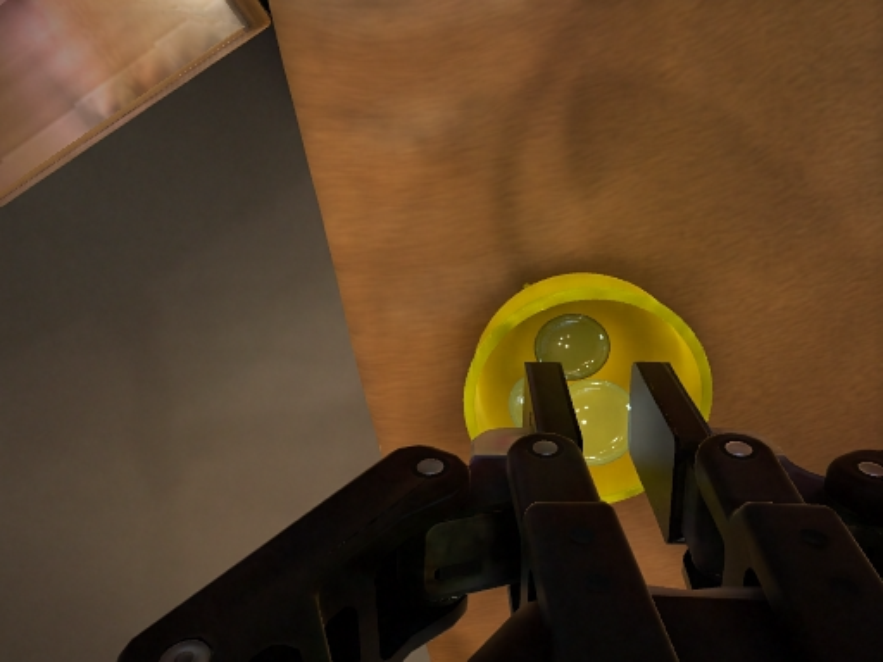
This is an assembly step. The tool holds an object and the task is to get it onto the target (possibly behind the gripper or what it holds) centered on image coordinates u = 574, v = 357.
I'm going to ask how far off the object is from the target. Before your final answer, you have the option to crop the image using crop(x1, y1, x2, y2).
crop(540, 310, 720, 490)
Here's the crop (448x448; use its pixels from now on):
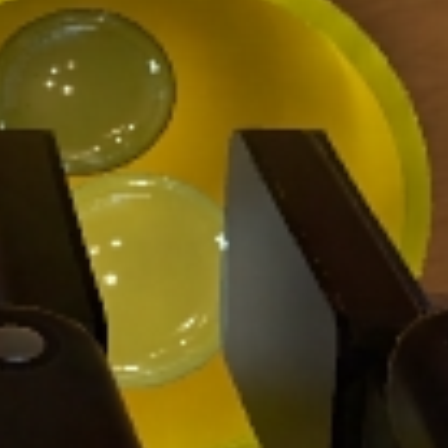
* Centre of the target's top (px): (87, 117)
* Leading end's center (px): (126, 269)
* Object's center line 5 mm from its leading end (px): (135, 294)
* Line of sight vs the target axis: 27 degrees
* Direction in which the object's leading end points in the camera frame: [0.01, -0.31, 0.95]
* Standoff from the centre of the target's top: 35 mm
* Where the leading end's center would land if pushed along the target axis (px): (76, 103)
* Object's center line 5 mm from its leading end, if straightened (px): (134, 298)

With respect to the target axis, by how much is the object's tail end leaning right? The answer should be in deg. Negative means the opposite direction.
2

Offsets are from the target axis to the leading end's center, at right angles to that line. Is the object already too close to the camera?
Yes

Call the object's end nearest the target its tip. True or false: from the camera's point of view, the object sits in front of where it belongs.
True

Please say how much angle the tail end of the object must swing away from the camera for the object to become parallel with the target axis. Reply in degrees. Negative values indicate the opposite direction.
5

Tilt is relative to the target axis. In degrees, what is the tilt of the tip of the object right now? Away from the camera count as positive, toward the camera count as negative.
+5°
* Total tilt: 5 degrees
